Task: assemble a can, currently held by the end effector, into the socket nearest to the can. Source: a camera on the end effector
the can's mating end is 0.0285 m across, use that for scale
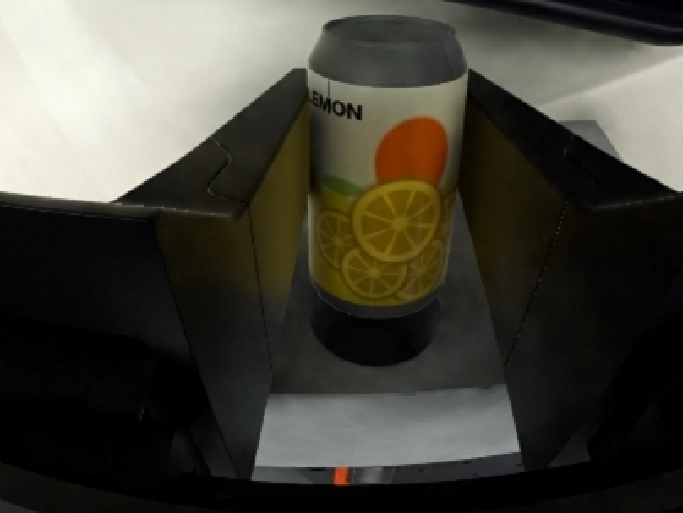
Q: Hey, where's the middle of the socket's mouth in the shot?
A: (374, 310)
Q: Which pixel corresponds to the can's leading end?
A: (377, 277)
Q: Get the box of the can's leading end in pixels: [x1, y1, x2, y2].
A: [309, 240, 443, 321]
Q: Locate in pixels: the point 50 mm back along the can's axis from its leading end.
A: (388, 42)
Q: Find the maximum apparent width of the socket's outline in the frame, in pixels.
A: 133 px
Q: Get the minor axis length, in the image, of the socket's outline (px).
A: 104 px
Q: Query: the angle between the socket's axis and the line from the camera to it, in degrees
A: 36.5 degrees
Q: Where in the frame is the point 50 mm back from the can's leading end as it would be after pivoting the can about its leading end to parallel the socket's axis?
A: (397, 66)
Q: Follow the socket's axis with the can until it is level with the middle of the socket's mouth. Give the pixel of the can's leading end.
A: (373, 304)
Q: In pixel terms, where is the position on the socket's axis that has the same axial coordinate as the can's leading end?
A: (378, 283)
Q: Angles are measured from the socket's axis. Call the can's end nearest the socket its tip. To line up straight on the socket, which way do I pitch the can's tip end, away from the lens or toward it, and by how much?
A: Away from the lens, 12.4°
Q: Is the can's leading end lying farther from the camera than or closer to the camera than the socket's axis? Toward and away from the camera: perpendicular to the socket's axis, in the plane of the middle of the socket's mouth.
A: farther
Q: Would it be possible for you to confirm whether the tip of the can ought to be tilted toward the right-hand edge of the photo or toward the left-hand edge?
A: It ought to be tilted toward the left-hand edge.
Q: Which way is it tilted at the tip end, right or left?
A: right
